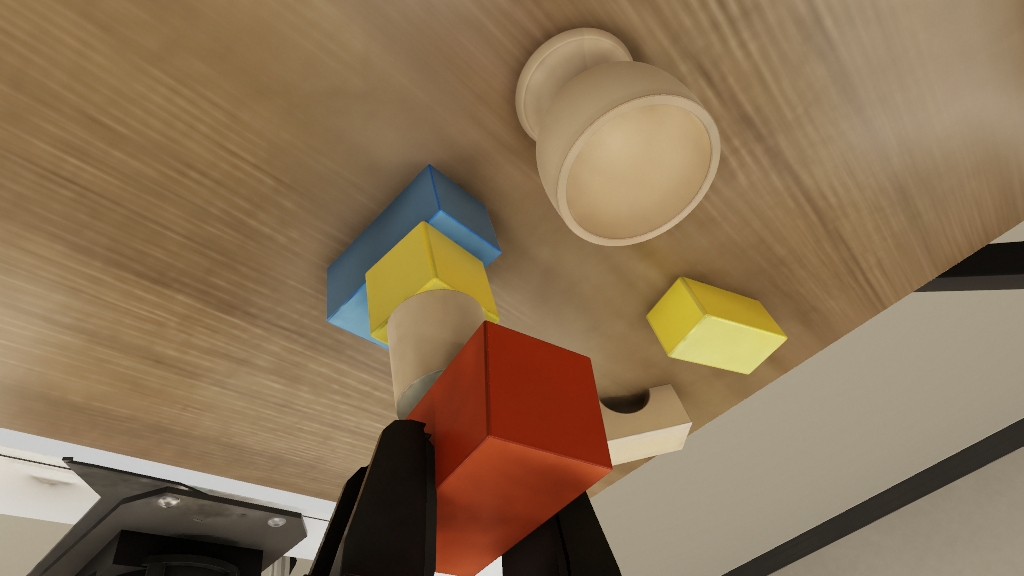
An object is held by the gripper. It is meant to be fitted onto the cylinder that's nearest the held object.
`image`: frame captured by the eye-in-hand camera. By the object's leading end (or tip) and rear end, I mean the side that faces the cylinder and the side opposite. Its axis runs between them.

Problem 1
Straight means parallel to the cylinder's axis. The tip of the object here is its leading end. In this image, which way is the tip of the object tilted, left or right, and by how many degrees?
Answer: Right, 10 degrees
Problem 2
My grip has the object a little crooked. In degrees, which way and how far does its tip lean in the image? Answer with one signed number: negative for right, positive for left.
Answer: -10°
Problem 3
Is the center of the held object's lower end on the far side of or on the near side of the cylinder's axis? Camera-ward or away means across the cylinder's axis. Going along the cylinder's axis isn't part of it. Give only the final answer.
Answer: near side
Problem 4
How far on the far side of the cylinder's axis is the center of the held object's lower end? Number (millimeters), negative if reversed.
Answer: -4.1
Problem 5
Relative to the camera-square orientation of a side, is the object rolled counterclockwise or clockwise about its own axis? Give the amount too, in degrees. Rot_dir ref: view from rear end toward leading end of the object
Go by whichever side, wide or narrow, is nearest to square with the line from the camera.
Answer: 29° clockwise
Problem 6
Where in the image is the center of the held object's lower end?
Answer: (476, 409)
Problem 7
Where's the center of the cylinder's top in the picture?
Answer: (452, 403)
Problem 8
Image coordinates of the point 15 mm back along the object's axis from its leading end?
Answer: (477, 462)
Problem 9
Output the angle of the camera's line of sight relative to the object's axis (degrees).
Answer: 55
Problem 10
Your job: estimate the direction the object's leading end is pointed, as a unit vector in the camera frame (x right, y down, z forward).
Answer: [-0.07, -0.68, 0.73]
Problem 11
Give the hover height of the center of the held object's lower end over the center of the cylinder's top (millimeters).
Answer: 6.4
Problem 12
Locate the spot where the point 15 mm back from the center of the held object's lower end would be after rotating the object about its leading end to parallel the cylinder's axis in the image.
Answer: (488, 460)
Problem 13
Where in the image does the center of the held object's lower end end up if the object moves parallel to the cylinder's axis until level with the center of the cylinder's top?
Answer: (471, 389)
